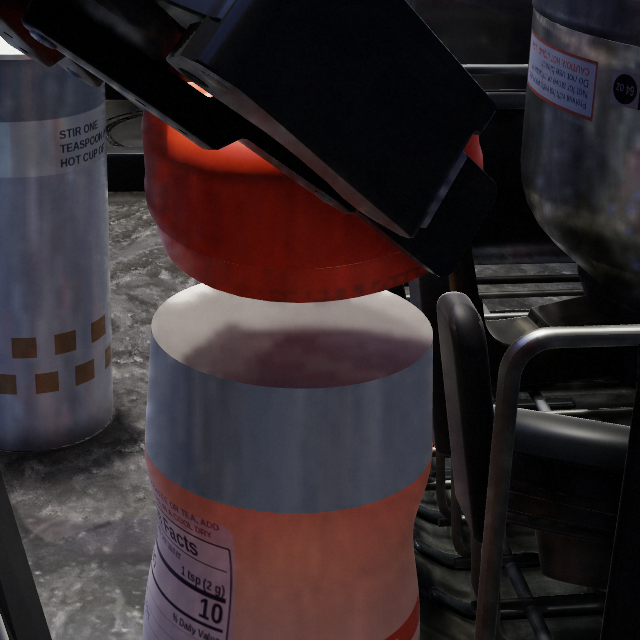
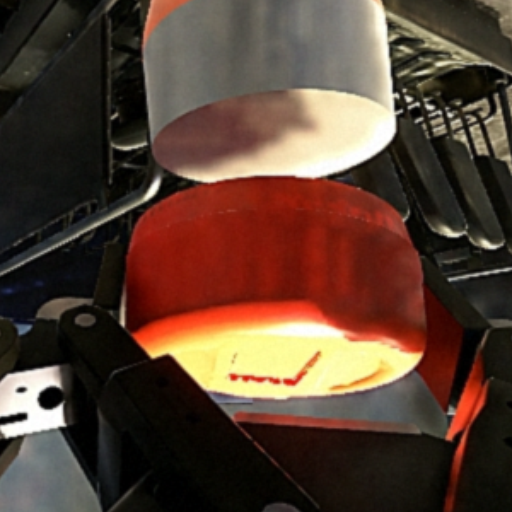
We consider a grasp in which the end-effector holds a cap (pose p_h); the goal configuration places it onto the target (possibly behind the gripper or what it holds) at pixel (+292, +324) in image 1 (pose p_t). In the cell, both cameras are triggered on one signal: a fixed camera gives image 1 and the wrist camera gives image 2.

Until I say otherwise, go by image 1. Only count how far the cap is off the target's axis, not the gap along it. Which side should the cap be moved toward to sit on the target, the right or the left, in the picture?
left
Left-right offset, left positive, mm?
-4.7 mm
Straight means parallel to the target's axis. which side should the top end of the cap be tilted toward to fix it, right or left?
right
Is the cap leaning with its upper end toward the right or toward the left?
Its upper end is leaning toward the left.
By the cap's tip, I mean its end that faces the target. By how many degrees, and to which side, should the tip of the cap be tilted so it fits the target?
6° to the left
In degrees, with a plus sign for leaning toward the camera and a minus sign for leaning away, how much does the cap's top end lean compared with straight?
+11°
